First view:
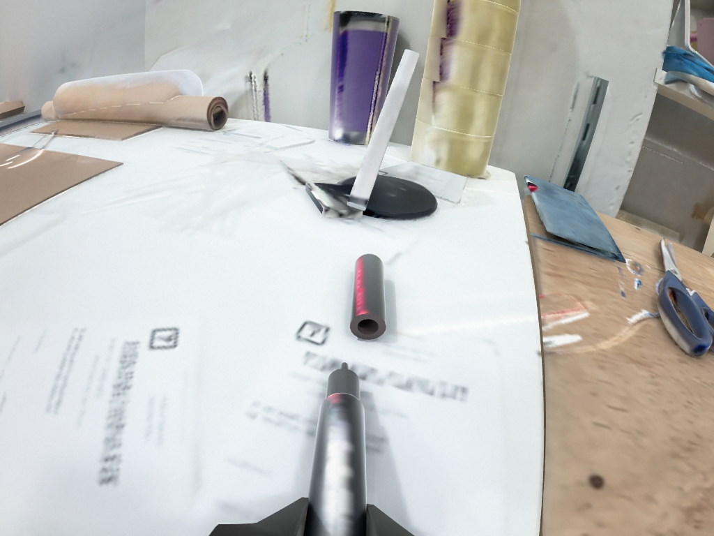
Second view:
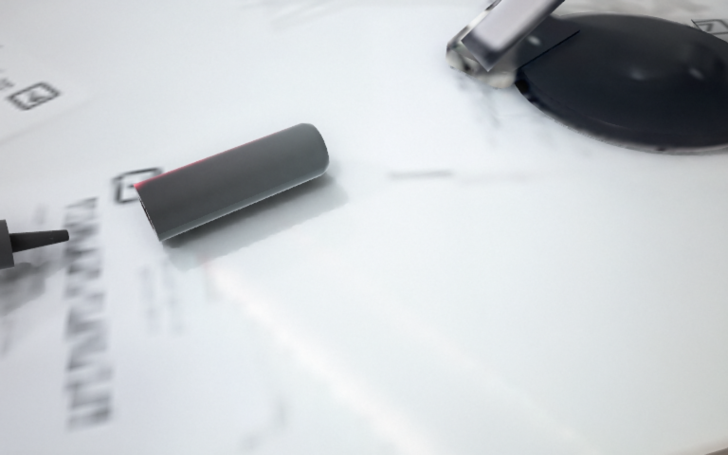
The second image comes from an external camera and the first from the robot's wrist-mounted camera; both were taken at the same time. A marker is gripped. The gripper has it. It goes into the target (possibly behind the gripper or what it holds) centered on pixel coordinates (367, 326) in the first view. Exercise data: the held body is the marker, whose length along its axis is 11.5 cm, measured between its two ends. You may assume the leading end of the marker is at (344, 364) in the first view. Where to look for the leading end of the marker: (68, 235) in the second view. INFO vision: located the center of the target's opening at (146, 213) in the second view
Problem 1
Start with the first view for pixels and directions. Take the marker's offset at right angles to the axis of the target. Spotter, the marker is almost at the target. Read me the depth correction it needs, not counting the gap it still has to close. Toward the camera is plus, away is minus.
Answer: +3.9 mm
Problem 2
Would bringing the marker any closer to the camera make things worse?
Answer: No
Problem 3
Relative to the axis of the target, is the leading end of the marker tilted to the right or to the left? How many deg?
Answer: left, 1°
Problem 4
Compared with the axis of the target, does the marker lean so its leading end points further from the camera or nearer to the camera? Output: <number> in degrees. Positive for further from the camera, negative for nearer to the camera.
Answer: +19
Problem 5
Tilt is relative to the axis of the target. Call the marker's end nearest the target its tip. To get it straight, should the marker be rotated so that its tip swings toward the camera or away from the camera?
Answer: Toward the camera
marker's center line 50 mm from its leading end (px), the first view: (339, 454)
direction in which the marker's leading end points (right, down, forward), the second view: [0.80, -0.15, 0.58]
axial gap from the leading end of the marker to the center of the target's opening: 18.4 mm
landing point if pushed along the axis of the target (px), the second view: (141, 206)
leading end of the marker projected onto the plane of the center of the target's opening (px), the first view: (347, 332)
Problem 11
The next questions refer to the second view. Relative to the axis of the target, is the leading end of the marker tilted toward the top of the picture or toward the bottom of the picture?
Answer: down
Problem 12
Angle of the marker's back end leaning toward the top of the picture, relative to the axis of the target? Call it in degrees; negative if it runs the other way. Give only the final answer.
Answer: +14
